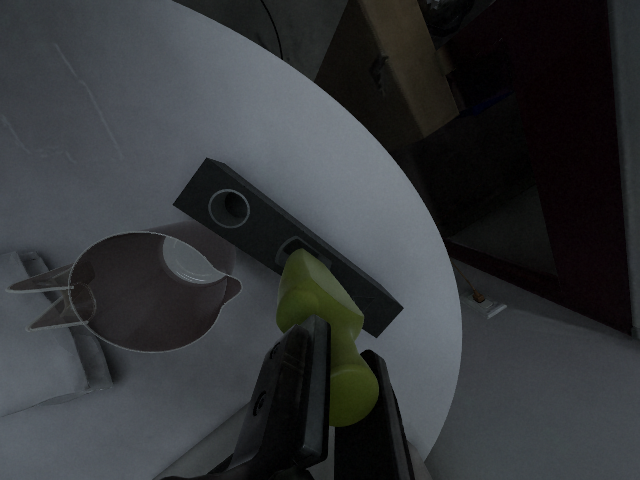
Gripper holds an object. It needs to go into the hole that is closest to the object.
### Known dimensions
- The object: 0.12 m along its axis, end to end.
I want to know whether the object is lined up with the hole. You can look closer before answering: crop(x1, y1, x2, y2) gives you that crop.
crop(180, 200, 460, 480)
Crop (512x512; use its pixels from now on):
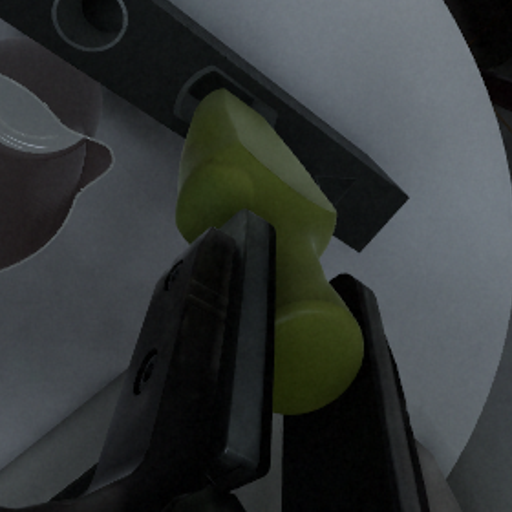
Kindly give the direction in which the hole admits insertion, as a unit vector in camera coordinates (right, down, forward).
[-0.18, -0.26, 0.95]
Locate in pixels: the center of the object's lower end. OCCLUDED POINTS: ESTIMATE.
x=229, y=121
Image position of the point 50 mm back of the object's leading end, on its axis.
x=244, y=169
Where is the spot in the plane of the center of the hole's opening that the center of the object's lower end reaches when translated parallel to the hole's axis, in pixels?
x=229, y=120
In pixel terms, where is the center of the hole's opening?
x=227, y=113
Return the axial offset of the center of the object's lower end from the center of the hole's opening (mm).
1.2 mm
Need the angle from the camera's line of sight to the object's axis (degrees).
20 deg
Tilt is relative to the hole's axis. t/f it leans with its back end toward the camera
true
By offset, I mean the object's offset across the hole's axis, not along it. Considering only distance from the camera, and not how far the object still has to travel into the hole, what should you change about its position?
Move it closer to the camera
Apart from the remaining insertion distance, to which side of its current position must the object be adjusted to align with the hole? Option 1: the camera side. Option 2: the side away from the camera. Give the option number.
1
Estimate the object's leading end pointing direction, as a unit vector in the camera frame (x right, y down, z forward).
[-0.17, -0.20, 0.96]
